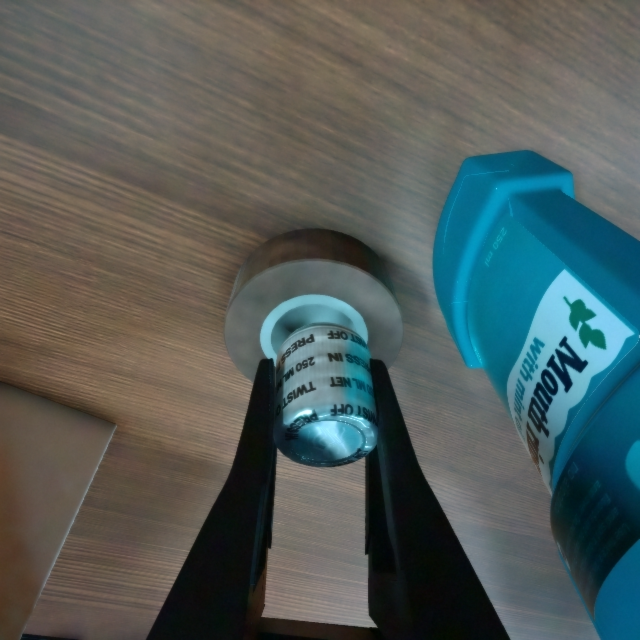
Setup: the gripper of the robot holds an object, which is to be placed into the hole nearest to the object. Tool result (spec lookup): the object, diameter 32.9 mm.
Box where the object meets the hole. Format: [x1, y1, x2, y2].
[150, 240, 410, 500]
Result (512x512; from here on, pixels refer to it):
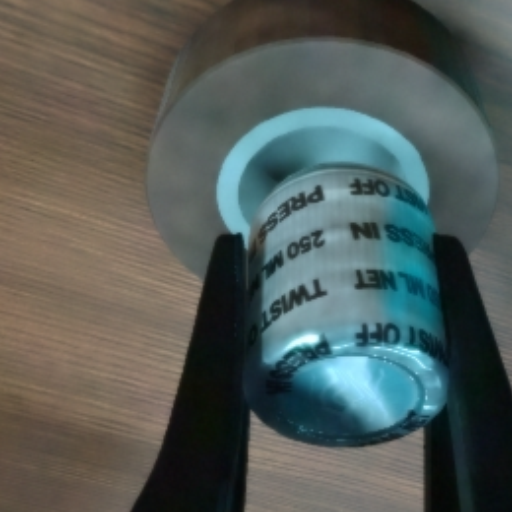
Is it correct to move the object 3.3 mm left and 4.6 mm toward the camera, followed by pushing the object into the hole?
No. That move goes the wrong way. Tilt the object's rear end 5 degrees toward the camera, pivoting on its leading end. Move the object 3.3 mm left and 4.6 mm away from the camera. Then push it straight in.
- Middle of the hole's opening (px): (323, 196)
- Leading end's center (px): (341, 221)
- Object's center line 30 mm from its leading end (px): (346, 361)
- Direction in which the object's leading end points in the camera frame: [-0.02, -0.65, 0.76]
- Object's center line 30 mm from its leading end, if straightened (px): (346, 351)
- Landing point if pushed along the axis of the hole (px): (339, 177)
